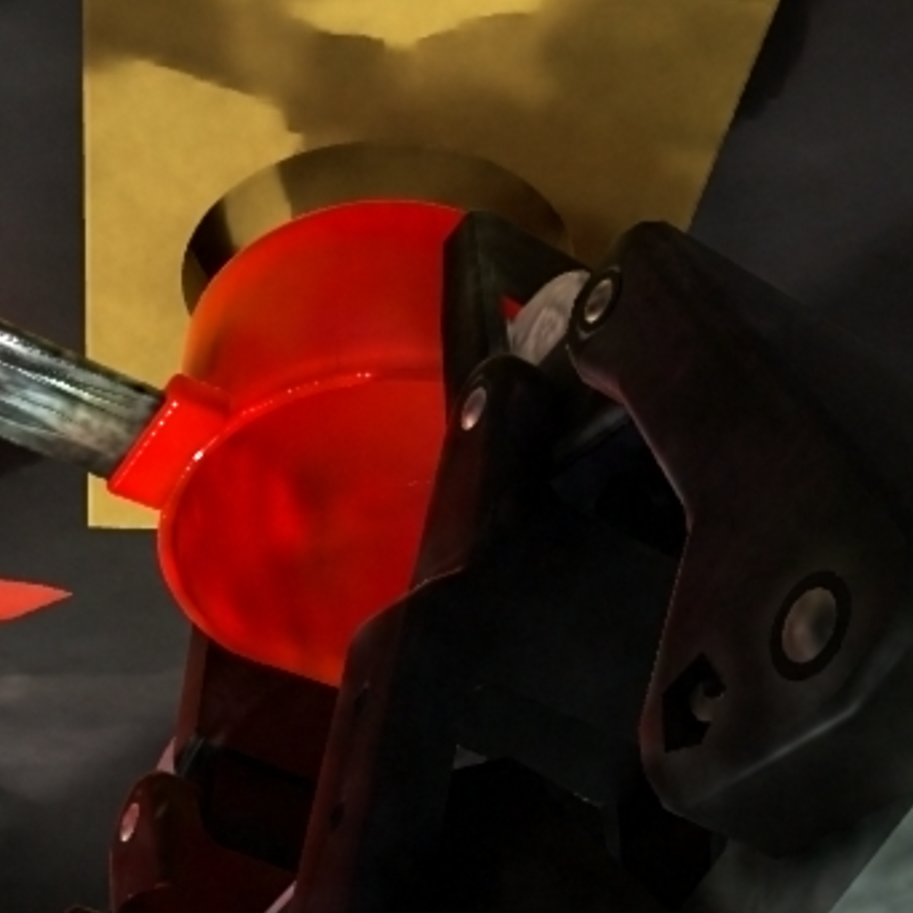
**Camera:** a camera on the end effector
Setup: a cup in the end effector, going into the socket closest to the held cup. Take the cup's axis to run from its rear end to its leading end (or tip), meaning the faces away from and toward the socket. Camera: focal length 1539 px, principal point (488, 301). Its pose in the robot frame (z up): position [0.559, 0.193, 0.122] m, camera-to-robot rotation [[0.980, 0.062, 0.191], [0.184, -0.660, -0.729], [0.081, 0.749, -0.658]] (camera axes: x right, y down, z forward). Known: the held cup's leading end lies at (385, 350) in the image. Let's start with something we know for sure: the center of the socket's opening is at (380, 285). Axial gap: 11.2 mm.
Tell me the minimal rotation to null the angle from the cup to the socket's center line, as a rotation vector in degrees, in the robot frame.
[10, 1, 0]
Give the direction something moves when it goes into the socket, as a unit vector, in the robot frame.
[0.00, 0.00, -1.00]
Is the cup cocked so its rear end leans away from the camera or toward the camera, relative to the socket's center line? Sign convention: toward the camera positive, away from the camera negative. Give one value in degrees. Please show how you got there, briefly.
If it were straight, the cup would be seen about 50° from end-on
It's seen about 40° from end-on
Its rear end leans 50 - 40 = 10° toward the camera, so its leading end points away from the camera
So: +10
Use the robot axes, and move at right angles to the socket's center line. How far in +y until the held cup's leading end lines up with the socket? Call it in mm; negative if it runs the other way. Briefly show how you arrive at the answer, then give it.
Move right ≈ -0.1 mm, along [0.99, 0.16, 0.00]
Move away from the camera ≈ -0.2 mm, along [0.16, -0.99, 0.00]
y: -0.1 × 0.16 + -0.2 × -0.99 = 0.2 mm
So: +0.2
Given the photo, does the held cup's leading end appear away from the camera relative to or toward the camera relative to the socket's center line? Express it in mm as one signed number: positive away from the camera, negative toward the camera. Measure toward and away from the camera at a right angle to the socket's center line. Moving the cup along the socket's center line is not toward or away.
+0.2
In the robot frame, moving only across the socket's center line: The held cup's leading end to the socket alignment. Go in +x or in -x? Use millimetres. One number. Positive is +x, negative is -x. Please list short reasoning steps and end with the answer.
Move right ≈ -0.1 mm, along [0.99, 0.16, 0.00]
Move away from the camera ≈ -0.2 mm, along [0.16, -0.99, 0.00]
x: -0.1 × 0.99 + -0.2 × 0.16 = -0.1 mm
So: -0.1
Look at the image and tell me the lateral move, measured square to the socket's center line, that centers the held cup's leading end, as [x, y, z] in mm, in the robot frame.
[-0.2, 0.1, 0.0]
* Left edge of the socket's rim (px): (183, 294)
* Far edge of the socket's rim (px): (386, 405)
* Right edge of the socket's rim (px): (575, 276)
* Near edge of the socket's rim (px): (373, 140)
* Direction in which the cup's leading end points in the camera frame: [-0.09, -0.62, 0.78]
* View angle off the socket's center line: 48°
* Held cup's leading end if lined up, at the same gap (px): (383, 349)
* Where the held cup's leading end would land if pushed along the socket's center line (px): (381, 286)
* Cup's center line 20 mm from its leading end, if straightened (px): (391, 477)
